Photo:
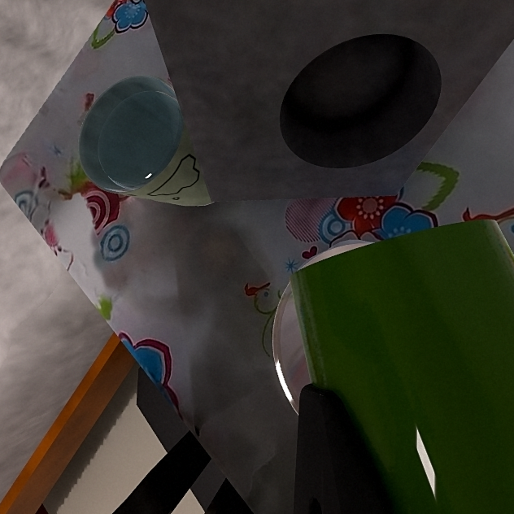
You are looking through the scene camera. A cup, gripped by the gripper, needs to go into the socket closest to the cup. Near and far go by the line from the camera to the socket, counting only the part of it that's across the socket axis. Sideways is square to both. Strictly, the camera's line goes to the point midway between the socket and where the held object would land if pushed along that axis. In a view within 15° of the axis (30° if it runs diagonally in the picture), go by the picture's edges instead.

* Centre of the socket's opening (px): (357, 118)
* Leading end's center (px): (384, 256)
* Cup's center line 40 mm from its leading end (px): (449, 443)
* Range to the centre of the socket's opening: 9.4 cm

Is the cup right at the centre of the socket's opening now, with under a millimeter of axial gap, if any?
No
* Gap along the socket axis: 45.7 mm
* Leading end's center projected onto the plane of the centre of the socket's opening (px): (349, 134)
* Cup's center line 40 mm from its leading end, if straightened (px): (444, 461)

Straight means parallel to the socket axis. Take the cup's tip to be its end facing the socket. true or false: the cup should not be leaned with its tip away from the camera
false

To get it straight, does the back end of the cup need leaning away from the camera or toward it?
Toward the camera

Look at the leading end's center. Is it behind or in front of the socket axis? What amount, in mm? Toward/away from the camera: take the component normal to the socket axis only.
Behind, 5.9 mm

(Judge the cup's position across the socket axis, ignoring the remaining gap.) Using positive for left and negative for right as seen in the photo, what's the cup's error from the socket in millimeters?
+4.4 mm

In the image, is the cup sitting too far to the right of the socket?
No
